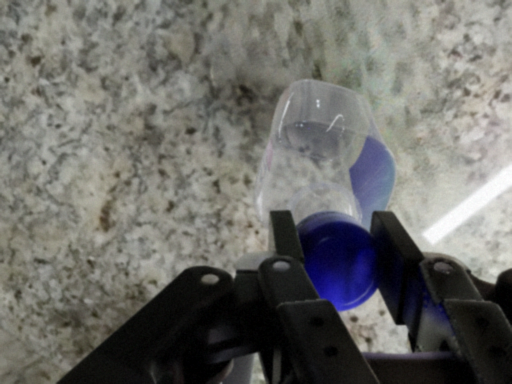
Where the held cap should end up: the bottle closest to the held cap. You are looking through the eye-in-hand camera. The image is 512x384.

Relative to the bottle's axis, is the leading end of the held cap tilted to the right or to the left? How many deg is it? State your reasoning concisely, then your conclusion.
Leading end at (328,252)
20 mm back along its center line: (340,270)
If it were straight, that would be at (330,285)
The difference has a component of 10.4 px to the right
At about 3.24 px/mm, that's 10.4 / 3.24 = 3.2 mm
Its rear end leans asin(3.2 / 20) = 9° that way, so its leading end points to the left
So: Left, 9 degrees

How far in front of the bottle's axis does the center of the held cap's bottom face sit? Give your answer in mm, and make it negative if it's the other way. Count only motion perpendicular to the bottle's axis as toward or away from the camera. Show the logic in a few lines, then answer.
Leading end at (328,252), bottle at (324,239)
Gap along the axis ≈ 19.3 mm
Pushed straight on, it lands at (326,227)
Its miss has a component of 12.1 px toward the viewer
Scale that way ≈ 2.28 px/mm
Offset = 12.1 / 2.28 = 5.3 mm
So: 5.3

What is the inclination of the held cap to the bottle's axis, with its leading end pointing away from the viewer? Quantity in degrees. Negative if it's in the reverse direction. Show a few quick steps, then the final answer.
Leading end at (328,252)
20 mm back along its center line: (340,270)
If it were straight, that would be at (330,285)
The difference has a component of 12.7 px toward the viewer
At about 2.73 px/mm, that's 12.7 / 2.73 = 4.7 mm
Its rear end leans asin(4.7 / 20) = 14° that way, so its leading end points away from the viewer
So: 14

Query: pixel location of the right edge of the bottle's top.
(357,238)

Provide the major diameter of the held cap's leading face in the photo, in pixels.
87 px

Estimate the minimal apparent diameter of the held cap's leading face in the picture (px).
83 px

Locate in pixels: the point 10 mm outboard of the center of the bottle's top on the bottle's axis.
(325,252)

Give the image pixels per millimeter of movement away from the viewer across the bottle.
2.3

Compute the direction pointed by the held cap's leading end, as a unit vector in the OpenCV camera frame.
[-0.04, -0.15, 0.99]

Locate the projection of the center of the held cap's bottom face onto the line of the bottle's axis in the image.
(325,266)

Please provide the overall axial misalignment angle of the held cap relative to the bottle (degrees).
16 degrees
